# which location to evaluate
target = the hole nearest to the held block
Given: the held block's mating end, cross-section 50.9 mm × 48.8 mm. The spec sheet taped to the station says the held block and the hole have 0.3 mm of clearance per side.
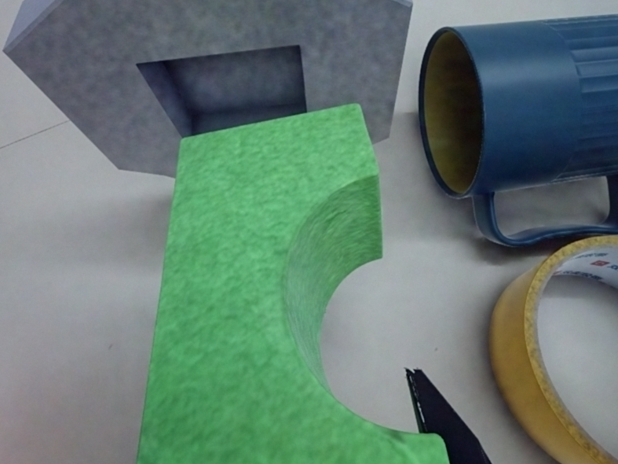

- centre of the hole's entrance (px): (235, 104)
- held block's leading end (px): (288, 171)
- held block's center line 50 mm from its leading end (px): (300, 333)
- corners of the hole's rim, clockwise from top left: (135, 63), (299, 44), (310, 135), (188, 149)
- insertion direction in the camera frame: [-0.10, -0.86, 0.50]
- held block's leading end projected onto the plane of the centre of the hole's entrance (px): (282, 96)
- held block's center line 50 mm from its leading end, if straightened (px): (301, 339)

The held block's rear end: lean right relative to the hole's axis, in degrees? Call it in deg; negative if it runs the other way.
-1

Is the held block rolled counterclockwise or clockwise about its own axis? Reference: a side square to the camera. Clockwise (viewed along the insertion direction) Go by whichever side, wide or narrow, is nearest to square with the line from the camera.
counterclockwise

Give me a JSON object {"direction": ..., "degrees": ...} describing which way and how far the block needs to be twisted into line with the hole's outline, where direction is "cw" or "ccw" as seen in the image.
{"direction": "cw", "degrees": 6}

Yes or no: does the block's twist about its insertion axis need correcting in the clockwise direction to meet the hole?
Yes

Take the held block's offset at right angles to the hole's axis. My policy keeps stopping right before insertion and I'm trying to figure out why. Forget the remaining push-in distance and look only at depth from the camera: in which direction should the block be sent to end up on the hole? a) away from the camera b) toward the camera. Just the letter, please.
a

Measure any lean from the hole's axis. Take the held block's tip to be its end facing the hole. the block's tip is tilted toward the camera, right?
no
